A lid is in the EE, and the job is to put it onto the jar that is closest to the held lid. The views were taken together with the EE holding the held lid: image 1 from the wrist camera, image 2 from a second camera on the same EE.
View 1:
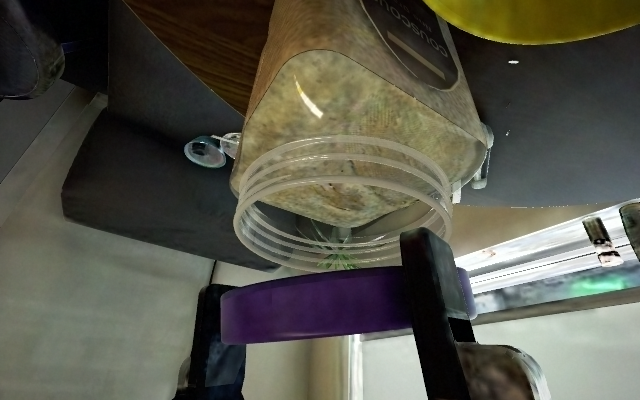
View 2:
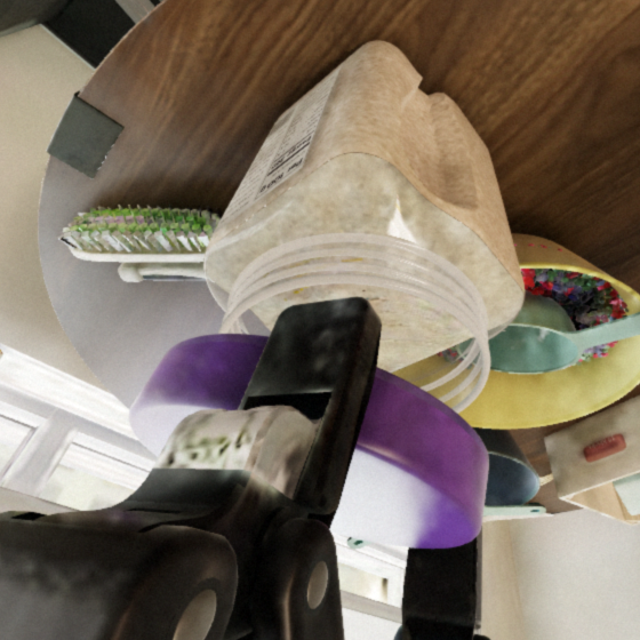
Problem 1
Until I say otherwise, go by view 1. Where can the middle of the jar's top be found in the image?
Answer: x=340, y=240
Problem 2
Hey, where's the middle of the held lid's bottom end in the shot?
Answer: x=343, y=288
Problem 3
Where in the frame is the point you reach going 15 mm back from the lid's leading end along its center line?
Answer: x=348, y=327
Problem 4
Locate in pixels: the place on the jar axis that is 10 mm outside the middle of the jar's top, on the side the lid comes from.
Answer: x=340, y=263
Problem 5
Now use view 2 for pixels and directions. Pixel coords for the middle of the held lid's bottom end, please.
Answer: x=320, y=428
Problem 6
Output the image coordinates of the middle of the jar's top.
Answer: x=353, y=375
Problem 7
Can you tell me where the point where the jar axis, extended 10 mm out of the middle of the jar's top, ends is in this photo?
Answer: x=350, y=405
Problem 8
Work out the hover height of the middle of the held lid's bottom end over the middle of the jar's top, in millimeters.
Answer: 17.6 mm
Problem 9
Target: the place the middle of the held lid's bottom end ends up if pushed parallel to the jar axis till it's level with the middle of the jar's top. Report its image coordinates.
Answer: x=329, y=373
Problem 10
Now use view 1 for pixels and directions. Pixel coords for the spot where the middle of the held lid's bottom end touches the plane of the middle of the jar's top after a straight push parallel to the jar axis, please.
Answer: x=343, y=248
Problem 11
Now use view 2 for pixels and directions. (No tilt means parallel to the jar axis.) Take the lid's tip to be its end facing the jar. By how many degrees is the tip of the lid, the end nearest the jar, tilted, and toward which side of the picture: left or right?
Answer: 11° to the right
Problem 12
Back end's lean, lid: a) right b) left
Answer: b
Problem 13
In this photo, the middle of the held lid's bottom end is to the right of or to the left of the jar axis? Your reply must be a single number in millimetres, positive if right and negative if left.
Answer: -7.6
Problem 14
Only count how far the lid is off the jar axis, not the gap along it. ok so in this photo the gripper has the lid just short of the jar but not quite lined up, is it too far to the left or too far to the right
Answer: too far to the left
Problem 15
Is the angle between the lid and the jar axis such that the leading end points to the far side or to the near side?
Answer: Near side
